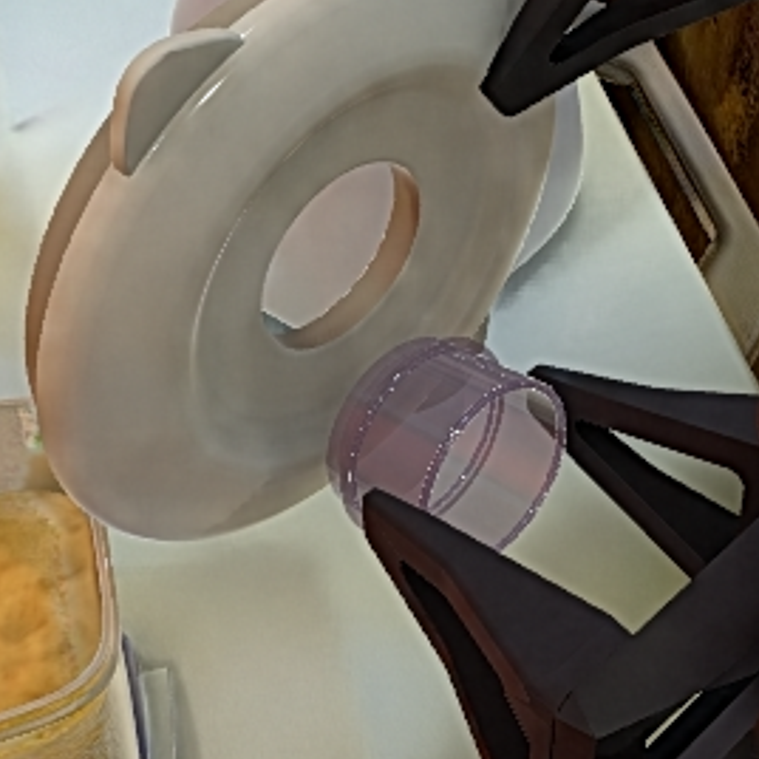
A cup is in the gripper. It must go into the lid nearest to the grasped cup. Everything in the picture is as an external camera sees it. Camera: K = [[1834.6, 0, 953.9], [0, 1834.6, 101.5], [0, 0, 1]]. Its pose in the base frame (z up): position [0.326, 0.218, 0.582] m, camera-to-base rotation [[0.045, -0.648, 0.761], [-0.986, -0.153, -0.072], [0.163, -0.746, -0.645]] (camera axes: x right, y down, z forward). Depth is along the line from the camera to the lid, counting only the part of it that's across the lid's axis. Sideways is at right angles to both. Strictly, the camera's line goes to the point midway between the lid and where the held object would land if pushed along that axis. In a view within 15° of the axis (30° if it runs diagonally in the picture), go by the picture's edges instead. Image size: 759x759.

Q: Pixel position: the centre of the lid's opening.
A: (365, 269)
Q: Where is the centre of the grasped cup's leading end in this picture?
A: (399, 423)
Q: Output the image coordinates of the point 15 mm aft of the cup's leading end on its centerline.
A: (448, 449)
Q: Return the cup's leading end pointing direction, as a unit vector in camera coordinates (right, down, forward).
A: [-0.85, -0.31, 0.44]
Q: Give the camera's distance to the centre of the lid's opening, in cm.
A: 41.0 cm
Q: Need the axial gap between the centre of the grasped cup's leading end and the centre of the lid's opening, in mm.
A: 13.1
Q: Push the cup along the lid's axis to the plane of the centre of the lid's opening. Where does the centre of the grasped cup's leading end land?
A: (355, 394)
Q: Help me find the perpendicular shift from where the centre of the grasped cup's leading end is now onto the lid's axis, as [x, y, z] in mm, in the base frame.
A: [6.3, -2.1, 34.3]
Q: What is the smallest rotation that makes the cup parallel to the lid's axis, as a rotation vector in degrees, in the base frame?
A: [8, -4, 1]
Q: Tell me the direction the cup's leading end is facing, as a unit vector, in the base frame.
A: [0.49, 0.85, -0.19]
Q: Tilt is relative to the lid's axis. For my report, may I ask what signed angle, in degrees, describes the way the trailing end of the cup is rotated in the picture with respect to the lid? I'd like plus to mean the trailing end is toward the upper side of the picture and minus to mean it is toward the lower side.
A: +4°
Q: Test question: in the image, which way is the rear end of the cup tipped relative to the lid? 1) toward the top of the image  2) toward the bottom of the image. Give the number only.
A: 1
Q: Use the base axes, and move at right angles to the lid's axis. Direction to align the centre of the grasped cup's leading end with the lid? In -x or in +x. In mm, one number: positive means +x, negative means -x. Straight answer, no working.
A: 6.3
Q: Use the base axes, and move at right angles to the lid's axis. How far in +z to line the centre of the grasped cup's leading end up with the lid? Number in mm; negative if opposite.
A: 34.3
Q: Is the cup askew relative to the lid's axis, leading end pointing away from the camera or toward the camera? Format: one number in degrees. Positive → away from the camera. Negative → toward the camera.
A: 8
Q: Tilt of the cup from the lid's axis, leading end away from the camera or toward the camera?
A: away
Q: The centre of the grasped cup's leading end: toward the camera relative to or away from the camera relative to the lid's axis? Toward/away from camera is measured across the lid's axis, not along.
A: away
